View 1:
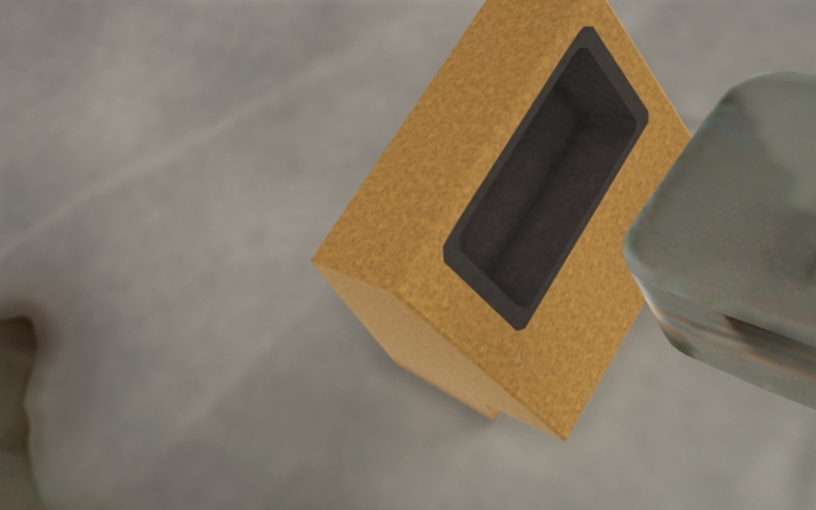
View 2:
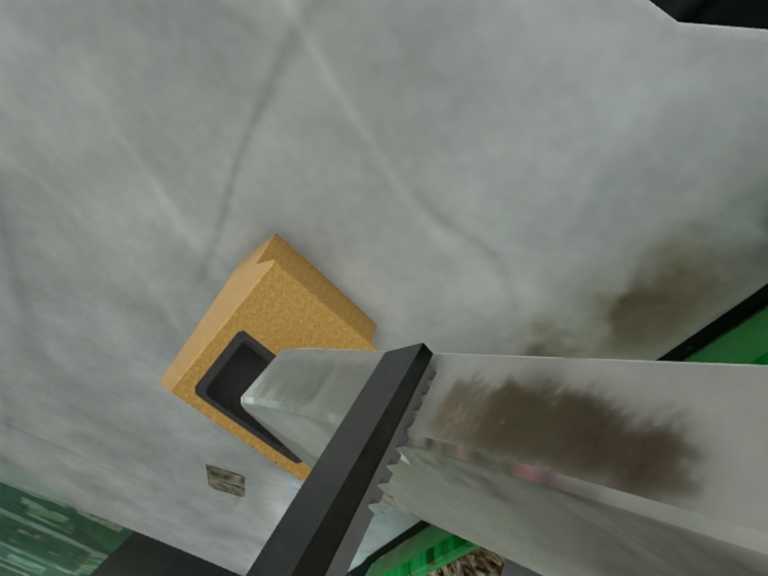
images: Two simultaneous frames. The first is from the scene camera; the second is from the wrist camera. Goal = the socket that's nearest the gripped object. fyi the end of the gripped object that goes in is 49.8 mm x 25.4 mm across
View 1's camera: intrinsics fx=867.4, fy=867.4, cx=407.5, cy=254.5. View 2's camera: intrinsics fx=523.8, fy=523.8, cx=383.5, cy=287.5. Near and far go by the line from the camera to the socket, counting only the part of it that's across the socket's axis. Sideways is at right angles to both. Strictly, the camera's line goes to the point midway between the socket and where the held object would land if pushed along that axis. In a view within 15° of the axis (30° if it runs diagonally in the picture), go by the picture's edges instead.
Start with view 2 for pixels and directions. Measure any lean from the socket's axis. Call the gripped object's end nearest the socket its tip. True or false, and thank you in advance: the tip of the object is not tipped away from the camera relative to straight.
True
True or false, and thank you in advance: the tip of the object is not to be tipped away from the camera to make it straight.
False
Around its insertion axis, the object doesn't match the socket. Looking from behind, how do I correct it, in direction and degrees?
Counter-clockwise by 5.7°
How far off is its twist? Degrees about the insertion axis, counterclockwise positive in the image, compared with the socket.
-5.7
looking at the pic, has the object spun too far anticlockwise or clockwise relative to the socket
clockwise
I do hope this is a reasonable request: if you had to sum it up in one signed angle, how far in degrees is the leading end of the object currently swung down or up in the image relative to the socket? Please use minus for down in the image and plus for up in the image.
-3.8°
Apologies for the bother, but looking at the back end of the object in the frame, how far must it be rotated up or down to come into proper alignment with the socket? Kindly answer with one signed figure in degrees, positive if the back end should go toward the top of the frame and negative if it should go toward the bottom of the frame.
-3.8°
